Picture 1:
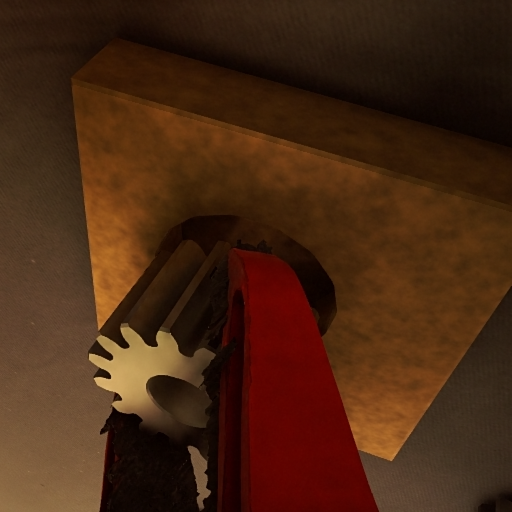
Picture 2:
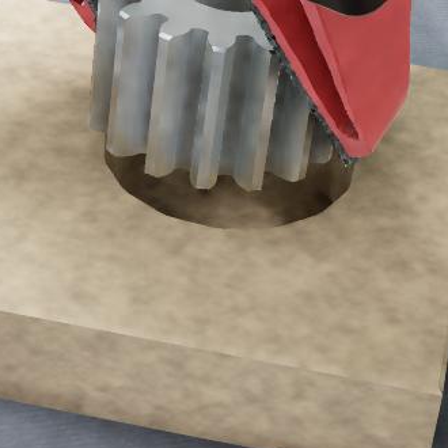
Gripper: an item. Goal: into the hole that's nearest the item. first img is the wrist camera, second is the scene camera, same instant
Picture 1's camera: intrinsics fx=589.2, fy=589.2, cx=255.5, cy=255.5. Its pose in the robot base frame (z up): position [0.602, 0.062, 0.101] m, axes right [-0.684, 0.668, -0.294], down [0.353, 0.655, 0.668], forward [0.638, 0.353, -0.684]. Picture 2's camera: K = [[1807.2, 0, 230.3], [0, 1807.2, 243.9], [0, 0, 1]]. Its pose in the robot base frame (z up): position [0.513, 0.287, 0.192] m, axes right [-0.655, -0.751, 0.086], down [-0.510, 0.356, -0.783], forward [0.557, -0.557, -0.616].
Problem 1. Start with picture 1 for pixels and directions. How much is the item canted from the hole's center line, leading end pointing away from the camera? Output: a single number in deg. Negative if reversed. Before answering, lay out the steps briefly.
If it were straight, the item would be seen about 53° from end-on
It's seen about 52° from end-on
Its rear end leans 53 - 52 = 1° towards the camera, so its leading end points away from the camera
Answer: +1

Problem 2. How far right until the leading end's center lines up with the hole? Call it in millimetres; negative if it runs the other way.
+0.1

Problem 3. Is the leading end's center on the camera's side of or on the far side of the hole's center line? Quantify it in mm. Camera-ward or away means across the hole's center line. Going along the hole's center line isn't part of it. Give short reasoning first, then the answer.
Picture 1: leading end at (232, 312), hole at (243, 289)
Picture 2: leading end at (212, 124), hole at (229, 151)
Let g be the gap along the axis, d the offset away from picture 1's camera, and s the offset to the right in picture 1
s ≈ -0.1 mm
In picture 1 it looks 5.6 mm out along the axis: 0.77 g + 0.64 d = 5.6
In picture 2 it looks -3.3 mm across the axis (right is positive): -0.96 d - 0.28 s = -3.3
Solving: g = 4.4 mm, d = 3.5 mm
Answer: far side, 3.5 mm

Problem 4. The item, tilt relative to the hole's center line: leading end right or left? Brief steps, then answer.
Leading end at (232, 312)
20 mm back along its center line: (193, 381)
If it were straight, that would be at (200, 385)
The difference has a component of 8.0 px left
At about 4.98 px/mm, that's 8.0 / 4.98 = 1.6 mm
Its rear end leans asin(1.6 / 20) = 5° that way, so its leading end points right
Answer: right

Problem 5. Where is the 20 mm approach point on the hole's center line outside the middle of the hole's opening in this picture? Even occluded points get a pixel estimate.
(212, 359)

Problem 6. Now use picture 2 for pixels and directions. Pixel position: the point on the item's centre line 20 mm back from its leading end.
(226, 18)

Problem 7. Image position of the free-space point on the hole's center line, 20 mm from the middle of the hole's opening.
(240, 51)

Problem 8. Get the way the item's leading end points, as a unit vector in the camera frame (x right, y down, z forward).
[-0.12, 0.82, 0.55]

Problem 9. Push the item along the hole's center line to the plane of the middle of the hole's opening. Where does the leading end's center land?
(210, 146)

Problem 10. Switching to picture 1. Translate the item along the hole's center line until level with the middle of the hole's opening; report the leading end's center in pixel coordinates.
(238, 298)

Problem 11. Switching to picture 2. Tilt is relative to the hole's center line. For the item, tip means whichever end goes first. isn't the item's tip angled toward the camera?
yes
